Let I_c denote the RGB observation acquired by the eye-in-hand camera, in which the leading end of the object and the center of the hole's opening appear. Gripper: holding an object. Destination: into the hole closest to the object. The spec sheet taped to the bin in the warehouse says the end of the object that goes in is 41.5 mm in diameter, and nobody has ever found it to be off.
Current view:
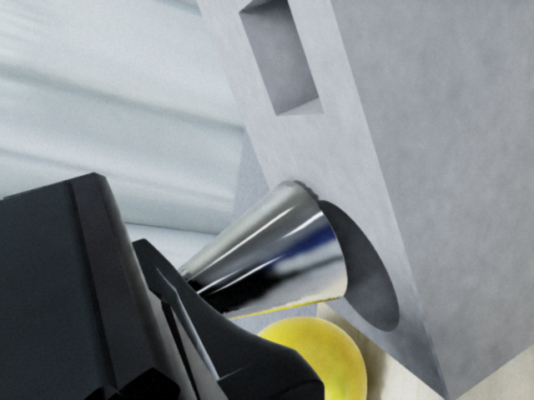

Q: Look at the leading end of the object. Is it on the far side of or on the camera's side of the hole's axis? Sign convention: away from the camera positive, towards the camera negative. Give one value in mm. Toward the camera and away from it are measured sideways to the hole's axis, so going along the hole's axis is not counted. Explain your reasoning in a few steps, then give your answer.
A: Leading end at [308, 239], hole at [349, 265]
Gap along the axis ≈ 3.4 mm
Pushed straight in, it lands at [317, 235]
Its miss has a component of 13.1 px away from the camera
Scale that way ≈ 1.09 px/mm
Offset = 13.1 / 1.09 = 12.0 mm
So: +12.0
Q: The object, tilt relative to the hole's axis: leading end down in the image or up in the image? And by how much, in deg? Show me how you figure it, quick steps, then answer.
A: Leading end at [308, 239]
30 mm back along its center line: [224, 280]
If it were straight, that would be at [225, 283]
The difference has a component of 3.1 px up in the image
At about 3.31 px/mm, that's 3.1 / 3.31 = 0.9 mm
Its tail end leans asin(0.9 / 30) = 2° that way, so its leading end points down in the image
So: Down, 2°
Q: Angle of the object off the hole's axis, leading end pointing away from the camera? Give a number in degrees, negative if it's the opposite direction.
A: +4
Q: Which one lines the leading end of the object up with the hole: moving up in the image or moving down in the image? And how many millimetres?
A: Down, 12.9 mm
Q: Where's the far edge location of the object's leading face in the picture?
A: [291, 251]
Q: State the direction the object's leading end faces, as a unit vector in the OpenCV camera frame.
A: [0.87, -0.38, 0.31]
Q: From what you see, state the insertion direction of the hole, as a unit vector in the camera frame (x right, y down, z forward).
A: [0.87, -0.42, 0.26]
